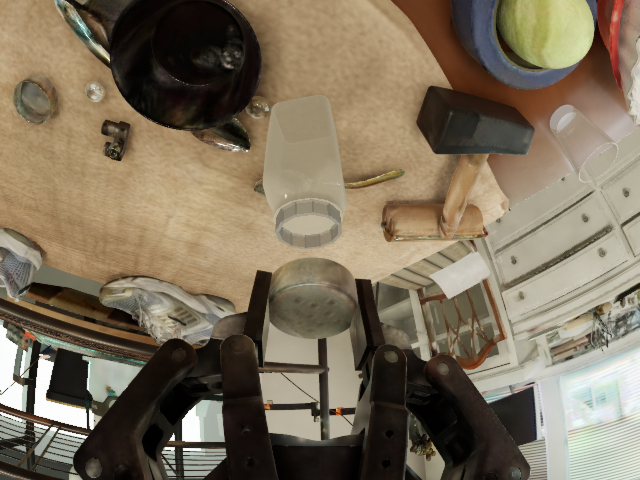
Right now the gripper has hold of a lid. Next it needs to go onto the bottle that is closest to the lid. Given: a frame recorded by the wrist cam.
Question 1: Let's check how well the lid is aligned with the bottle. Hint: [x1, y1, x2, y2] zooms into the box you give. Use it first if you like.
[220, 180, 390, 350]
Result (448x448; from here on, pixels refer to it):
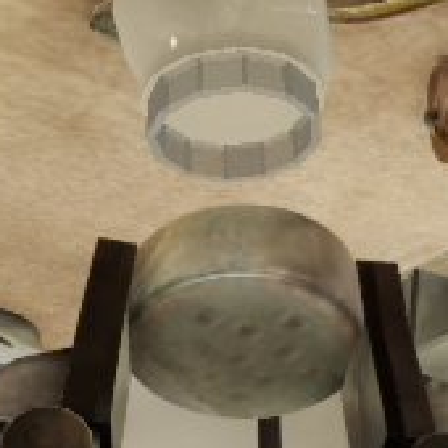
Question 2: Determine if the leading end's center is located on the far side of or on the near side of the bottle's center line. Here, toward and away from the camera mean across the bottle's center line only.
Near side
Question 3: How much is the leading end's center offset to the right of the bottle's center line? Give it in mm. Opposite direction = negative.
-0.1
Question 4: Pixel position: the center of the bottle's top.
(234, 139)
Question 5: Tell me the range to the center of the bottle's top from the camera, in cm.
15.1 cm
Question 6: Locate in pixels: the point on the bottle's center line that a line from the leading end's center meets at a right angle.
(243, 290)
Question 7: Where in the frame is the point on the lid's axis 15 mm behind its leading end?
(242, 352)
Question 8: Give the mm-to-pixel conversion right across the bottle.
5.0
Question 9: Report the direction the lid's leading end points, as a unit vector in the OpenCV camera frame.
[-0.02, -0.59, 0.80]
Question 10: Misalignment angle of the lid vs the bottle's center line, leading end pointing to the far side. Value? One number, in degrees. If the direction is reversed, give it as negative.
+22
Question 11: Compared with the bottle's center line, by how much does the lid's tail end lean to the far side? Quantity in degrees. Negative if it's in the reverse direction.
-22
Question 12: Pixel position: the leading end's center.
(242, 286)
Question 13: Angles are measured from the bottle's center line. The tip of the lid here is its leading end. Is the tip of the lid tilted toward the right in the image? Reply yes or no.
yes
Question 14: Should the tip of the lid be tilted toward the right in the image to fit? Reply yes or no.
no
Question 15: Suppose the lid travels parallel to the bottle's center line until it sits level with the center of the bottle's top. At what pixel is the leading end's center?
(234, 135)
